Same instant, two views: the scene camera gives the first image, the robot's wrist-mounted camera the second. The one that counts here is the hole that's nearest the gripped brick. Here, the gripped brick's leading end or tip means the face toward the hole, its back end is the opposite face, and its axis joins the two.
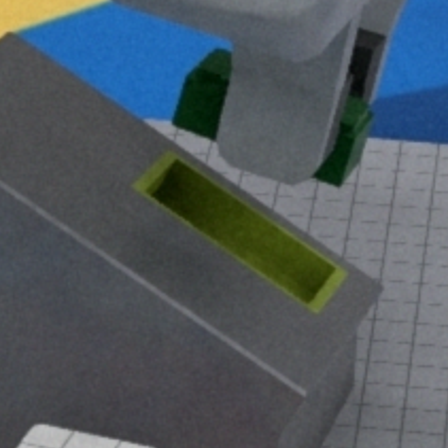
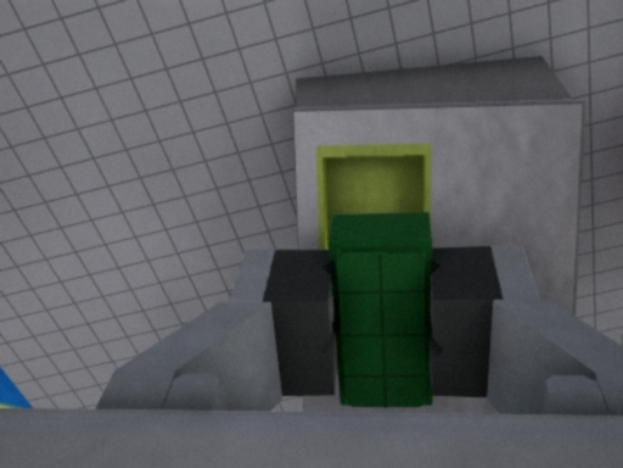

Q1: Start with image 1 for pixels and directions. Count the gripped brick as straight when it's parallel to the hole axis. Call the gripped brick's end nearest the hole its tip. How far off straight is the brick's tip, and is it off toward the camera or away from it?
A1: 2°, toward the camera
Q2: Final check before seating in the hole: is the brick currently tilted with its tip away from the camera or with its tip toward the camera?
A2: It is tilted with its tip 2° toward the camera.
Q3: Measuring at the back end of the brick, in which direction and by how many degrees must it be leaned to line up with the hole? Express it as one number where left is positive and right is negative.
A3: -15°
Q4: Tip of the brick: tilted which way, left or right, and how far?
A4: 15° to the right
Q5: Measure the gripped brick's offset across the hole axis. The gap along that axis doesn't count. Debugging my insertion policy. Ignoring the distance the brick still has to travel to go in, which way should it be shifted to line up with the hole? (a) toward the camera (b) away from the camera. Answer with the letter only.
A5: b
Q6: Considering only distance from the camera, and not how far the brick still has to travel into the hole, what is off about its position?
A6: It is too close to the camera
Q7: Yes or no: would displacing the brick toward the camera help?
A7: No
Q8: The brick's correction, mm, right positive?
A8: 4.7 mm
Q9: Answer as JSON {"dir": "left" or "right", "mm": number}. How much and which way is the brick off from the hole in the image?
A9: {"dir": "left", "mm": 4.7}
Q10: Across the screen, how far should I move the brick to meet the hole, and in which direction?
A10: 4.7 mm to the right
